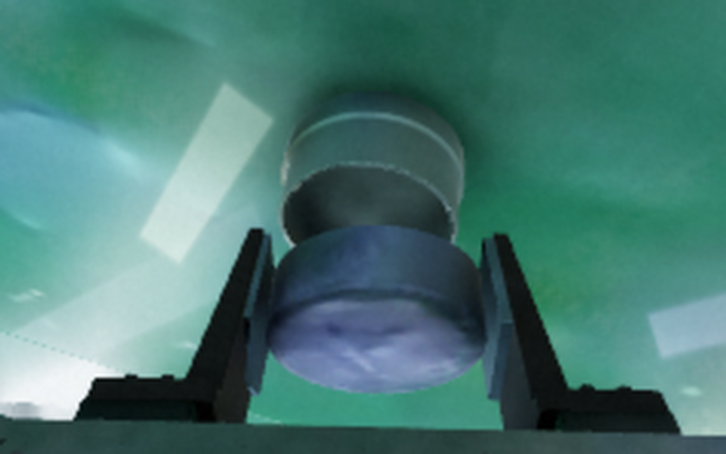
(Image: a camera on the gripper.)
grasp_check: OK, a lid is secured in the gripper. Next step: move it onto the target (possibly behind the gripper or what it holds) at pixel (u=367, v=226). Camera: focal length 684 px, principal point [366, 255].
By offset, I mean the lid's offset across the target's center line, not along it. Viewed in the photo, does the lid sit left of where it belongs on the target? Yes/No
No

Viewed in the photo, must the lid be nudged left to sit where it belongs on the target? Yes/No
Yes

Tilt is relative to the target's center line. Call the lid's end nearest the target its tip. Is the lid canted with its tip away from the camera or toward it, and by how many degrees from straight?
Tip toward the camera, 3°

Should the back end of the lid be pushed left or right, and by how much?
Left, 4°
